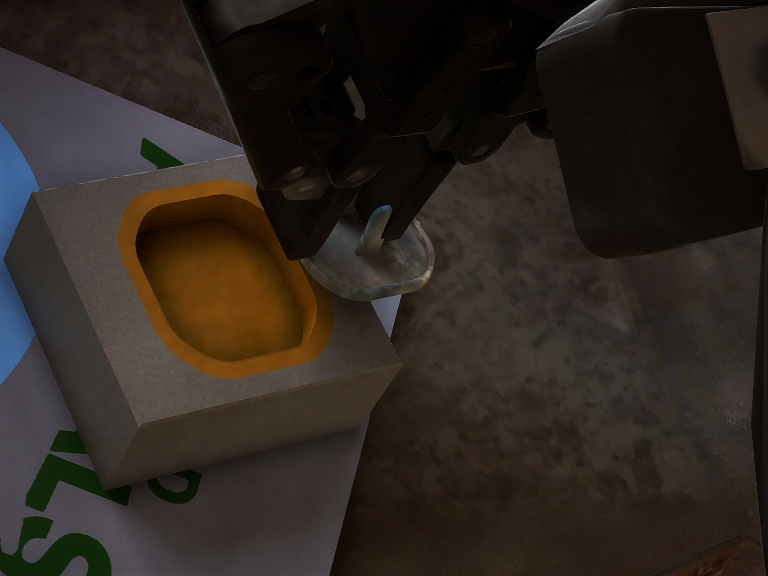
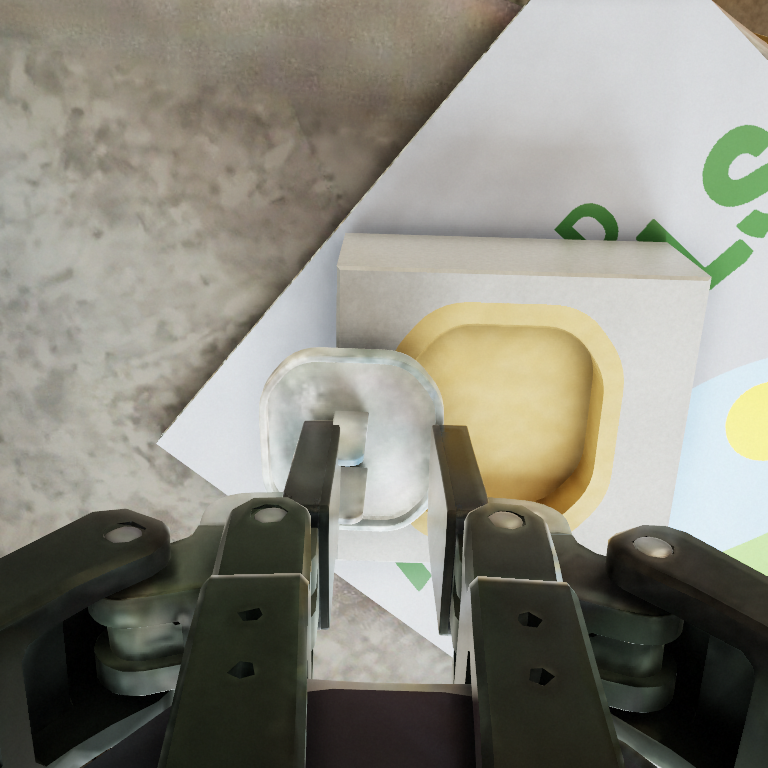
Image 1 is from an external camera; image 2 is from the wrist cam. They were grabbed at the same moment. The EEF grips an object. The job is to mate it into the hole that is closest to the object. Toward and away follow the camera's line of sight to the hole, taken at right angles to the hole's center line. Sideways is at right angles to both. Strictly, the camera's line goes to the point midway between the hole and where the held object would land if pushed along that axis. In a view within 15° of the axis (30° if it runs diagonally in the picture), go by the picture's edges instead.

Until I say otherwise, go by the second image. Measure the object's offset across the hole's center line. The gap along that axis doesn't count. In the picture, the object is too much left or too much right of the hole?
Too much left
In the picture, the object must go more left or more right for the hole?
More right
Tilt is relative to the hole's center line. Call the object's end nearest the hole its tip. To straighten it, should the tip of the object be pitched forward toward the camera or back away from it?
The tip should be pitched back away from the camera.
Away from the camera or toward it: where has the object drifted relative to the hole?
Toward it
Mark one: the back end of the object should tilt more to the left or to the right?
right
